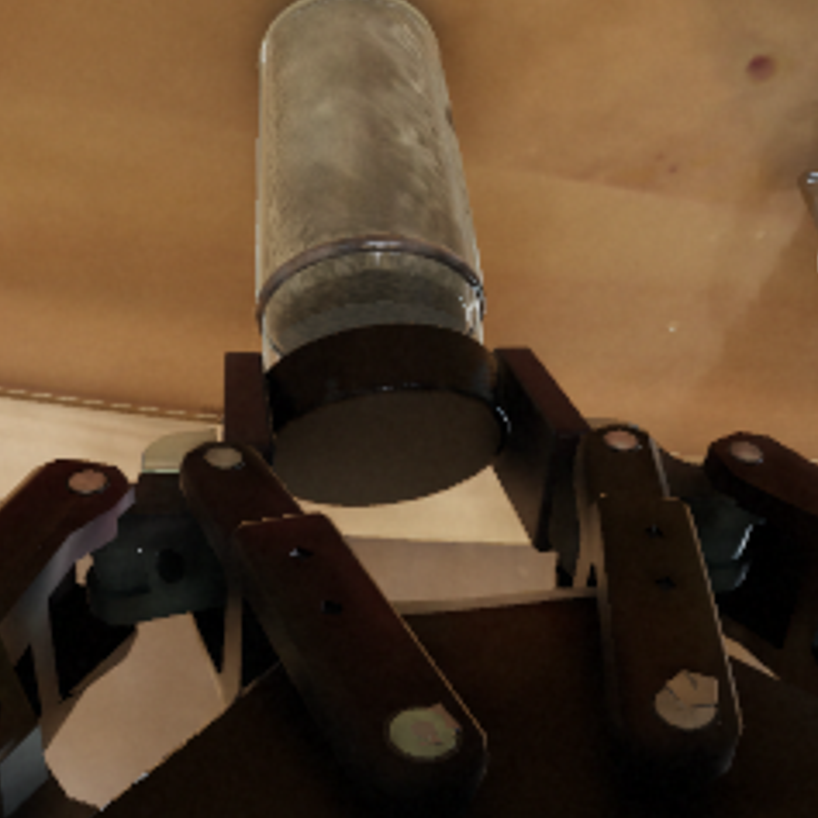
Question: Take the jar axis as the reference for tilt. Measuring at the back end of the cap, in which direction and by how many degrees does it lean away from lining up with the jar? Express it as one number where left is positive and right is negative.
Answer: -4°
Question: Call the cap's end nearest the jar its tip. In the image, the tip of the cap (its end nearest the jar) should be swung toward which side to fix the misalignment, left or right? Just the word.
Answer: right
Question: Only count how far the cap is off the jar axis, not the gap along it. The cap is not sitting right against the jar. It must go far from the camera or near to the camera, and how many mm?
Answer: Near to the camera, by 3.0 mm.
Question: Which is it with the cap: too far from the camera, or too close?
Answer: Too far from the camera, 3.0 mm.
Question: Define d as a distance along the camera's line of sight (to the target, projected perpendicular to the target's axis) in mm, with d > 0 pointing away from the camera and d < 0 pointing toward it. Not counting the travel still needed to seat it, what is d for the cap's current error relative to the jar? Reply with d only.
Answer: 3.0
